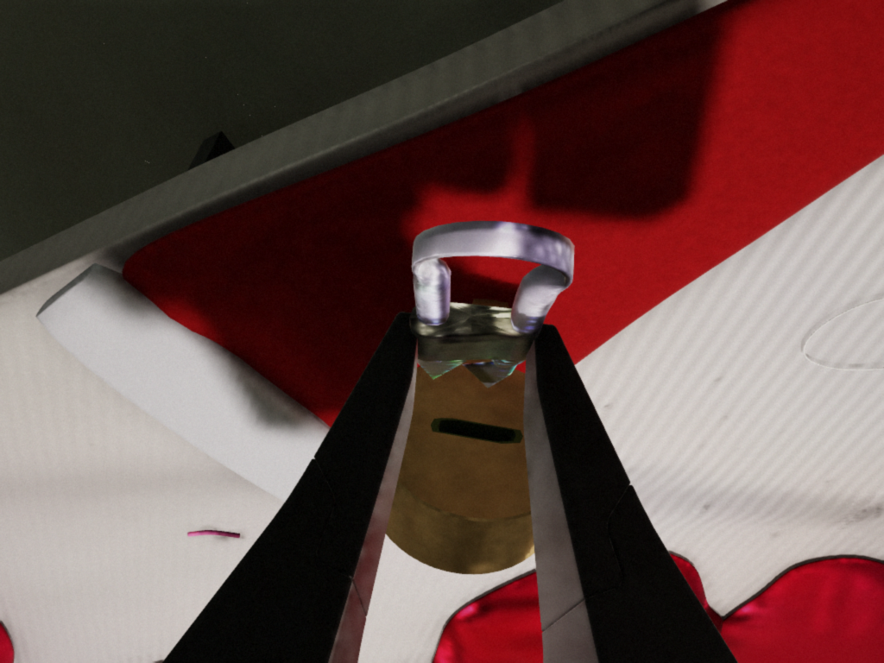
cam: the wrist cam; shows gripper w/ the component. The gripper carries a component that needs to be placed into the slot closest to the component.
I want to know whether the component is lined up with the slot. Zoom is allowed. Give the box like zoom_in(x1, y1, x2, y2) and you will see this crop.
zoom_in(320, 110, 710, 500)
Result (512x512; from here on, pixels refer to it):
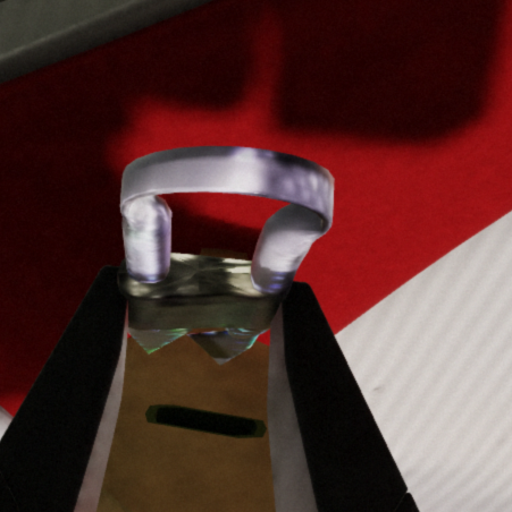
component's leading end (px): (184, 359)
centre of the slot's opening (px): (205, 421)
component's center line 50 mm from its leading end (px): (197, 303)
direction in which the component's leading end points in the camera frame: [-0.02, 0.23, 0.97]
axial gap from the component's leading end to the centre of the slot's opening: 20 mm
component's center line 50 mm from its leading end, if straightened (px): (226, 150)
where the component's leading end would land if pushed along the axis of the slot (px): (171, 424)
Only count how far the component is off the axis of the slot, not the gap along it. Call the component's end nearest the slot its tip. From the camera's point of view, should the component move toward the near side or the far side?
Toward the far side.
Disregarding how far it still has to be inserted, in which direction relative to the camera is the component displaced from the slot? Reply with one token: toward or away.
toward
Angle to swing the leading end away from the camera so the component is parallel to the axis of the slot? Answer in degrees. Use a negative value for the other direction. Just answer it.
-33.7
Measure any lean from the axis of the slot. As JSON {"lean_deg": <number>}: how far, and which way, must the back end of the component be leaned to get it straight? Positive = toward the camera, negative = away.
{"lean_deg": -33.7}
